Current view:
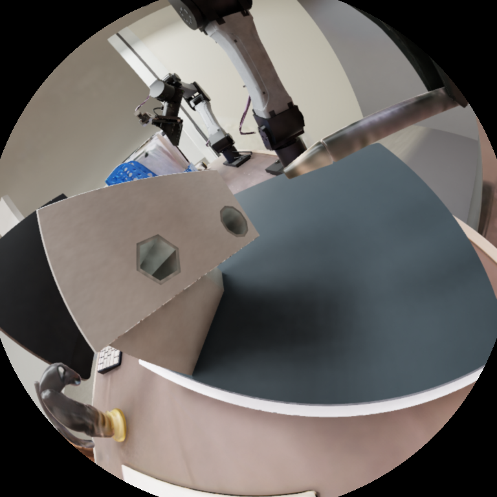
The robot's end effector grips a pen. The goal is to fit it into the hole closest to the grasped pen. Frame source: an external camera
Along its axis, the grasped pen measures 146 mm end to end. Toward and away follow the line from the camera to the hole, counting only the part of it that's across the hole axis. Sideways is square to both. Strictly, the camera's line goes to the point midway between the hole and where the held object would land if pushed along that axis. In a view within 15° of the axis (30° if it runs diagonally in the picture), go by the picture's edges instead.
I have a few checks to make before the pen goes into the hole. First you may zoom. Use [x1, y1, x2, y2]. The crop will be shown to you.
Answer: [170, 120, 350, 300]
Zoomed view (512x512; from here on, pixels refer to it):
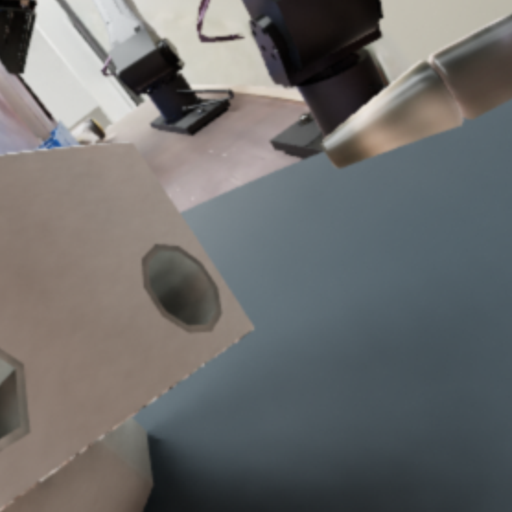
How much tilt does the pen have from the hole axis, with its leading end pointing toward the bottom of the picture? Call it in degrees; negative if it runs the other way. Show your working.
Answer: Leading end at (328, 156)
20 mm back along its center line: (460, 81)
If it were straight, that would be at (455, 69)
The difference has a component of 13.6 px toward the bottom of the picture
At about 8.25 px/mm, that's 13.6 / 8.25 = 1.6 mm
Its rear end leans asin(1.6 / 20) = 5° that way, so its leading end points toward the top of the picture
Answer: -5
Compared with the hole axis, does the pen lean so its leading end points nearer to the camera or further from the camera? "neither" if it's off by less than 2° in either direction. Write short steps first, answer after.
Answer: If it were straight, the pen would be seen about 74° from end-on
It's seen about 84° from end-on
Its rear end leans 84 - 74 = 10° further from the camera, so its leading end points nearer to the camera
Answer: Nearer
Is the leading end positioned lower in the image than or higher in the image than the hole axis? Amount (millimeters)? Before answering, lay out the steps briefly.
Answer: Leading end at (328, 156), hole at (183, 287)
Gap along the axis ≈ 30.0 mm
Pushed straight in, it lands at (179, 269)
Its miss has a component of 16.5 px toward the top of the picture
Scale that way ≈ 6.35 px/mm
Offset = 16.5 / 6.35 = 2.6 mm
Answer: 2.6 mm higher
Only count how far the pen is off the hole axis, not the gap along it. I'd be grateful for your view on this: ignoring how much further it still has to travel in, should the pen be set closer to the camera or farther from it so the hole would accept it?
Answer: closer
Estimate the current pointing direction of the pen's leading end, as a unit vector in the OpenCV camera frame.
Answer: [-0.78, 0.40, 0.47]
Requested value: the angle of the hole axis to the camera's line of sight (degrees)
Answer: 53
